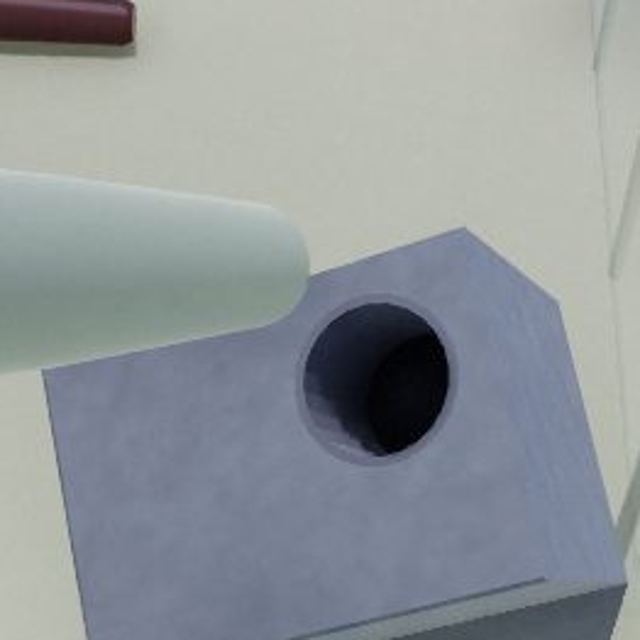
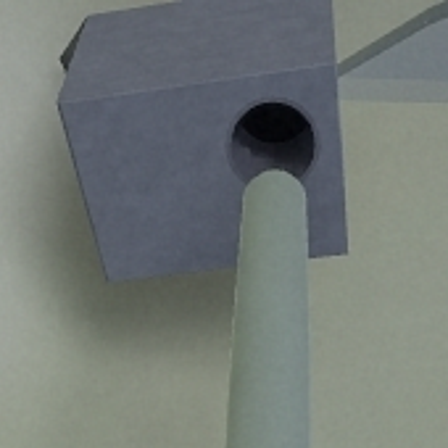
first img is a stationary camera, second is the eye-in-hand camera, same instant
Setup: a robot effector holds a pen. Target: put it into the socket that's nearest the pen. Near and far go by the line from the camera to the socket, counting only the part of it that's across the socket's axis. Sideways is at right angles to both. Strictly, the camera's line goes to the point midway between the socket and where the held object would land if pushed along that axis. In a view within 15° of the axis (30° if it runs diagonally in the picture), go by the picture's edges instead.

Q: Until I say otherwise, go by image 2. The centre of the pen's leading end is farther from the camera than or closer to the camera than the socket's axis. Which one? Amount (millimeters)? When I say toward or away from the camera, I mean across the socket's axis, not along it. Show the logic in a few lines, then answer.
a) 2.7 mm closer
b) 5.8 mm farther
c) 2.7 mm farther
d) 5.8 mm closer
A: Image 2: leading end at [274, 190], socket at [272, 146]
Image 1: leading end at [262, 265], socket at [374, 379]
Let g be the gap along the axis, d the offset away from image 2's camera, and s the offset to the right in image 2
s ≈ 0.7 mm
In image 2 it looks 6.3 mm out along the axis: 0.42 g + 0.91 d = 6.3
In image 1 it looks 12.0 mm out along the axis: 0.37 g - 0.41 d - 0.83 s = 12.0
Solving: g = 27.6 mm, d = -5.8 mm
Answer: d
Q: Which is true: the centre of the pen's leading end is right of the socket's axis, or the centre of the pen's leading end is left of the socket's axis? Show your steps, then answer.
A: Leading end at [274, 190], socket at [272, 146]
Gap along the axis ≈ 27.5 mm
Pushed straight in, it lands at [277, 114]
Its miss has a component of 3.9 px right
Scale that way ≈ 5.56 px/mm
Offset = 3.9 / 5.56 = 0.7 mm
Answer: Right
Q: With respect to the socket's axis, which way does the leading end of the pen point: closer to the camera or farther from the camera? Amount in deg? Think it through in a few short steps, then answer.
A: Leading end at [274, 190]
30 mm back along its center line: [270, 332]
If it were straight, that would be at [271, 294]
The difference has a component of 40.4 px farther from the camera
At about 6.14 px/mm, that's 40.4 / 6.14 = 6.6 mm
Its rear end leans asin(6.6 / 30) = 13° that way, so its leading end points closer to the camera
Answer: 13° closer
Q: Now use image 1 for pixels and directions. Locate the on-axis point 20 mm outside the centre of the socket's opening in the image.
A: [294, 348]
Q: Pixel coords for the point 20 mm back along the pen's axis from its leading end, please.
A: [147, 267]
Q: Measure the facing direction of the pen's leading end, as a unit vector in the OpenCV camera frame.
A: [0.31, -0.09, 0.95]
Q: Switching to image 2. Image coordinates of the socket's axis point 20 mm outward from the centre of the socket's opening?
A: [270, 201]
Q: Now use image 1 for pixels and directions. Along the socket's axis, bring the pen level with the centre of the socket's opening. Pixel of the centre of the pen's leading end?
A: [378, 322]
